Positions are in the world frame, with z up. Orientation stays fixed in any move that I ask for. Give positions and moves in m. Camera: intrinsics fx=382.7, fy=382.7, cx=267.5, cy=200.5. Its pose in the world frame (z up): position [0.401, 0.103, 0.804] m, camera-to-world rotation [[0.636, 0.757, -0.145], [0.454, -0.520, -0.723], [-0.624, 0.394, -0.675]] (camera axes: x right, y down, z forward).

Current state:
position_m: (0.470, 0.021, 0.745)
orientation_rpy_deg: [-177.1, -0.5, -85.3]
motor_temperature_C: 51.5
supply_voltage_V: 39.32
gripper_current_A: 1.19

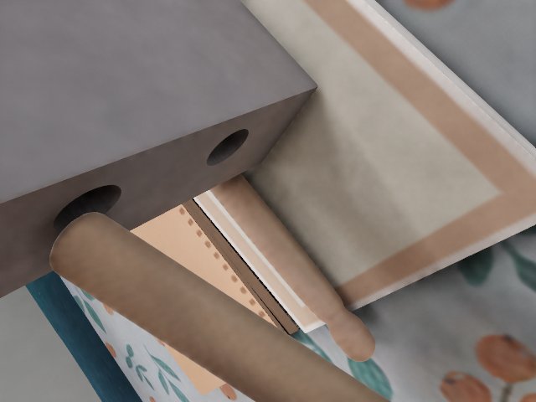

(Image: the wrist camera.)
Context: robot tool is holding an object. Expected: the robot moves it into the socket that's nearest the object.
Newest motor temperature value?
51.5 C
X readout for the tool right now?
0.470 m
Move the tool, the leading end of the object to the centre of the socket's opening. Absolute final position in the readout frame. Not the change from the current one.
(0.467, 0.022, 0.738)
